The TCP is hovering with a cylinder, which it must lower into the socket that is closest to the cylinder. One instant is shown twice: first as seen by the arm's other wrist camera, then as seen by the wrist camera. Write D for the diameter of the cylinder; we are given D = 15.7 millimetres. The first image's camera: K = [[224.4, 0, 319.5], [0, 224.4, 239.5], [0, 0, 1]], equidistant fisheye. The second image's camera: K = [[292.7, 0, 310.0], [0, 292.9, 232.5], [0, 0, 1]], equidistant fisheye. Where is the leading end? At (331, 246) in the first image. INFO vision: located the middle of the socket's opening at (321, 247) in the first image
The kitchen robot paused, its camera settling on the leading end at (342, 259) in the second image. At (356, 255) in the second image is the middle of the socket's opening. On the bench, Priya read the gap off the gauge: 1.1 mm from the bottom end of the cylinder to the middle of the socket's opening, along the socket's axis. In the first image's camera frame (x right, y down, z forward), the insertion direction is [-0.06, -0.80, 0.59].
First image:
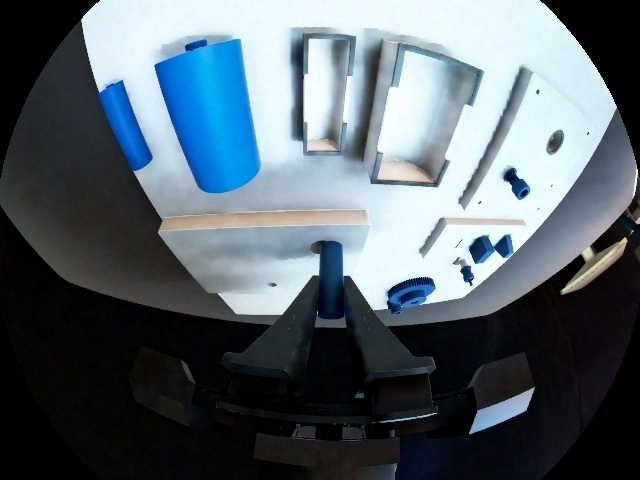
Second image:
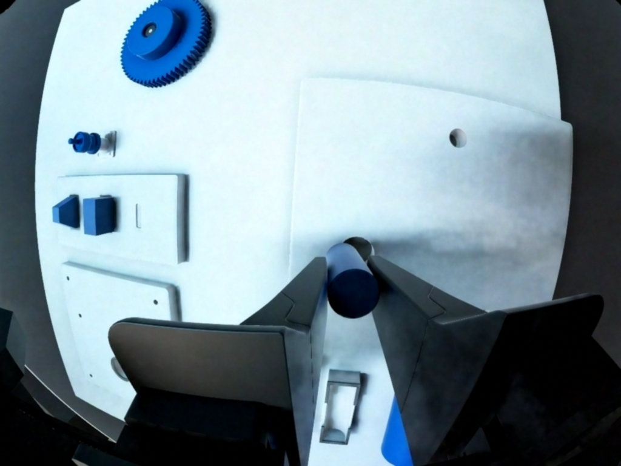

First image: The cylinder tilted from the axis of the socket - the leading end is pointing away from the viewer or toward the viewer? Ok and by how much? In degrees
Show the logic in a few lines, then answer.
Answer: Leading end at (331, 246)
30 mm back along its center line: (331, 287)
If it were straight, that would be at (335, 286)
The difference has a component of 0.7 px away from the viewer
At about 0.66 px/mm, that's 0.7 / 0.66 = 1.1 mm
Its back end leans asin(1.1 / 30) = 2° that way, so its leading end points toward the viewer
=> 2° toward
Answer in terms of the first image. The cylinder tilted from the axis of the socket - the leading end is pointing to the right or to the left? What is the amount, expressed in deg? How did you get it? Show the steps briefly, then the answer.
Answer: Leading end at (331, 246)
30 mm back along its center line: (331, 287)
If it were straight, that would be at (335, 286)
The difference has a component of 4.1 px to the left
At about 1.61 px/mm, that's 4.1 / 1.61 = 2.5 mm
Its back end leans asin(2.5 / 30) = 5° that way, so its leading end points to the right
=> 5° right
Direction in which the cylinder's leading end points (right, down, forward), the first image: [0.03, -0.83, 0.56]
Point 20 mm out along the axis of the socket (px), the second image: (358, 266)
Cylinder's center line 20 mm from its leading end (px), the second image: (345, 270)
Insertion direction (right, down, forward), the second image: [0.12, -0.16, 0.98]
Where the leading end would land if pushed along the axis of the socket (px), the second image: (342, 259)
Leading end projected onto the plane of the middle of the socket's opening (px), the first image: (331, 245)
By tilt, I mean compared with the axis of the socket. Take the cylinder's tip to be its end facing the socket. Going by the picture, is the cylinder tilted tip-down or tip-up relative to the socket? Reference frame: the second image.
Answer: tip-down
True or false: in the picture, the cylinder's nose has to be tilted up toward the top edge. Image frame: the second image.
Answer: True
